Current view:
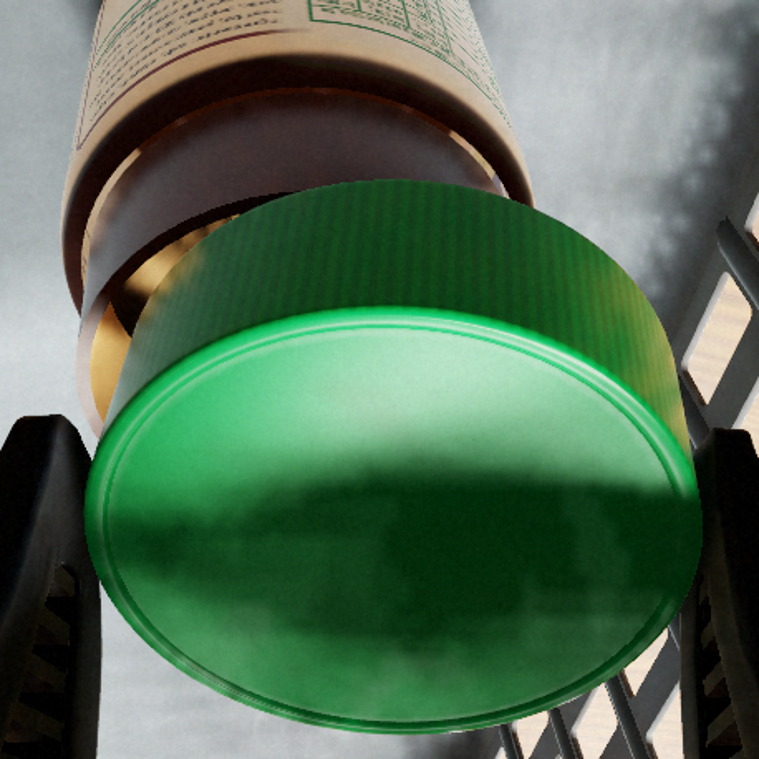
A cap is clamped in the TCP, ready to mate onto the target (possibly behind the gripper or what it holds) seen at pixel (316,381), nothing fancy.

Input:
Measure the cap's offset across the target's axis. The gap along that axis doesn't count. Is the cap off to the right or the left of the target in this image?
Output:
The right

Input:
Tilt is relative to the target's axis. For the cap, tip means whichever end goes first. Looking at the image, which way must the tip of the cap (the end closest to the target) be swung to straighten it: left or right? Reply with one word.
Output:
left

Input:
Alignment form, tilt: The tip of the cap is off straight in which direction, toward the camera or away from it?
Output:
The tip is off straight by 5° away from the camera.
